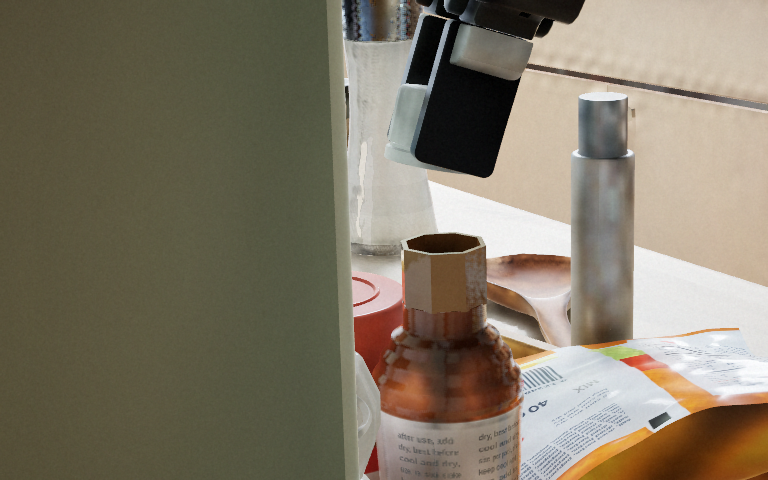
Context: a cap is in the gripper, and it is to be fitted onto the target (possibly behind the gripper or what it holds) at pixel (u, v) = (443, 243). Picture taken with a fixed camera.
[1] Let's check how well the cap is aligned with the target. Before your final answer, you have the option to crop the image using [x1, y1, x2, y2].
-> [360, 130, 530, 300]
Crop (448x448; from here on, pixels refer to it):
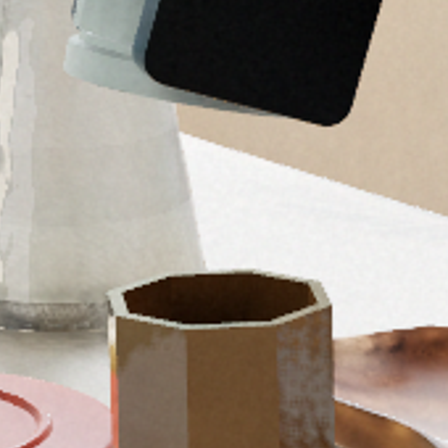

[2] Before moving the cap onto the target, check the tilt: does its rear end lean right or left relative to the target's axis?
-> Right

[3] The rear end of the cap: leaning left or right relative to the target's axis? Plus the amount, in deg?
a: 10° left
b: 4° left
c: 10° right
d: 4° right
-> c

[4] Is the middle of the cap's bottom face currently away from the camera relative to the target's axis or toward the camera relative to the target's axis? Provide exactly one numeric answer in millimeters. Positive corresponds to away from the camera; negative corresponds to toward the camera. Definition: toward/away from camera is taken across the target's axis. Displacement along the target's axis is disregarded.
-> -2

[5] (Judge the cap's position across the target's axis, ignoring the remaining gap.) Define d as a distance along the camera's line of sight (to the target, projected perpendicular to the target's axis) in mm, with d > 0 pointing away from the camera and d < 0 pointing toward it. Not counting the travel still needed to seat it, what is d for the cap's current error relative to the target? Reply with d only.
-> -2

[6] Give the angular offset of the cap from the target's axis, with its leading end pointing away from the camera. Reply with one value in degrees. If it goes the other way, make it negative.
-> -7

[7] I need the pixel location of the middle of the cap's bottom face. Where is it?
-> [205, 93]

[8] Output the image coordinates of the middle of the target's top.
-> [219, 297]

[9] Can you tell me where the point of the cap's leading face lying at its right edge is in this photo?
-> [347, 116]

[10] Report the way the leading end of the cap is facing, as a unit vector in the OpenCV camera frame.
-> [-0.16, 0.98, 0.15]

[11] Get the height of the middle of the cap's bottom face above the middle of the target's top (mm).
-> 22 mm

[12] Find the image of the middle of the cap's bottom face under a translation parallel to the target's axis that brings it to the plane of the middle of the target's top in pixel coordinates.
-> [210, 302]
